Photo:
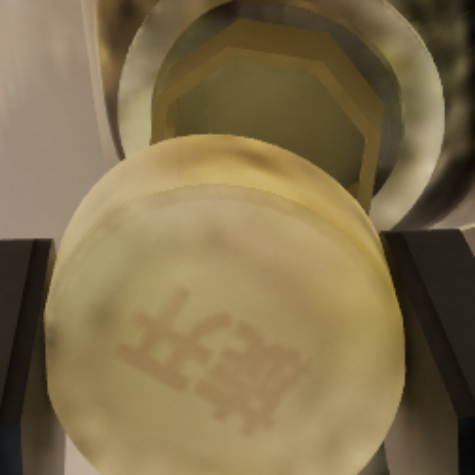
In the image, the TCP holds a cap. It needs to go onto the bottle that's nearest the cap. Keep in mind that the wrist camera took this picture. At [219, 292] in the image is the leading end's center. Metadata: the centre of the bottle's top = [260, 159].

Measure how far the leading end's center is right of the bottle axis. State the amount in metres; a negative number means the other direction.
0.000
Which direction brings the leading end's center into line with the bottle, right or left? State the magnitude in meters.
0.000 m
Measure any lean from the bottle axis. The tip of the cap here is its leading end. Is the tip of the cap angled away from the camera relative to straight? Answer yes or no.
yes
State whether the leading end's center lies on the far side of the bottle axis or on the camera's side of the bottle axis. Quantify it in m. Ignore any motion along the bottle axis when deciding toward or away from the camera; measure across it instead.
Far side, 0.003 m
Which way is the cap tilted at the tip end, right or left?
Left
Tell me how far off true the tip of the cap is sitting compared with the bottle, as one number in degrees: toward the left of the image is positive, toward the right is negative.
8°
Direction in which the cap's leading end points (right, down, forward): [0.06, -0.07, 1.00]
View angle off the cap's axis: 19 degrees
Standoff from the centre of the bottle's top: 0.025 m
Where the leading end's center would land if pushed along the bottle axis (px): [249, 189]
